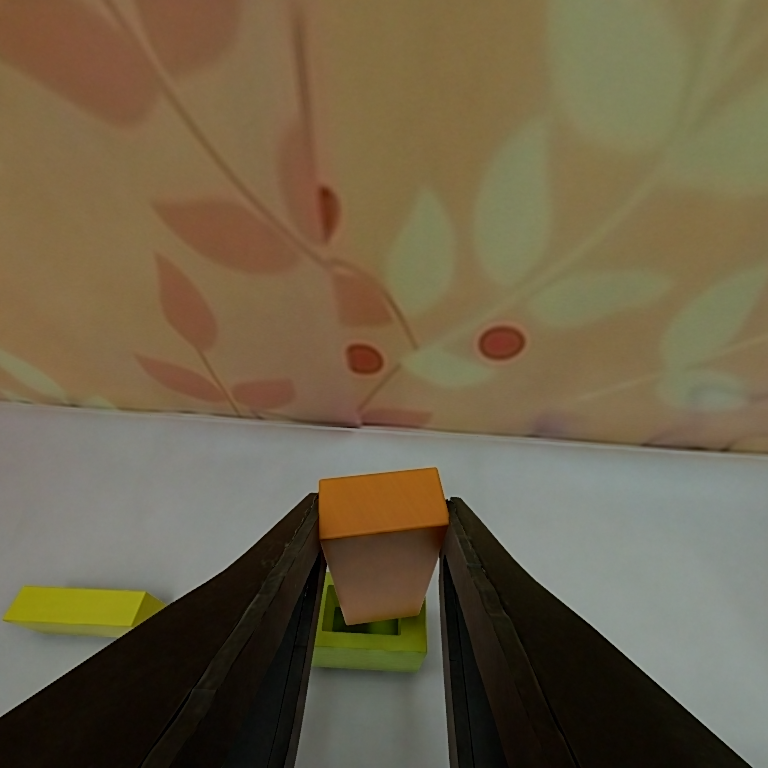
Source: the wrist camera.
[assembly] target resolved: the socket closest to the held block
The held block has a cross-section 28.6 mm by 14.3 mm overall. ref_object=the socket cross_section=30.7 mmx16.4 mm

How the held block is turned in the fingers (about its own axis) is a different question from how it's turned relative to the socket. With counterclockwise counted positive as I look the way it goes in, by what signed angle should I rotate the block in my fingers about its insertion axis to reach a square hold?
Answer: -10°
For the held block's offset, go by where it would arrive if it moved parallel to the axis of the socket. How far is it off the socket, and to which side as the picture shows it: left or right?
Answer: 7.2 mm to the right
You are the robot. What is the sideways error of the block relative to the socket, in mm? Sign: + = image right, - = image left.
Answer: +7.2 mm
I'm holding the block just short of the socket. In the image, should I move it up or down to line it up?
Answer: down
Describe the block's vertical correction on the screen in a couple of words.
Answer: Move it down
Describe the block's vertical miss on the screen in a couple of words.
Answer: Too far up
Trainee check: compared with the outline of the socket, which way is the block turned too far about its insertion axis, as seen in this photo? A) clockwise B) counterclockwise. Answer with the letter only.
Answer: B
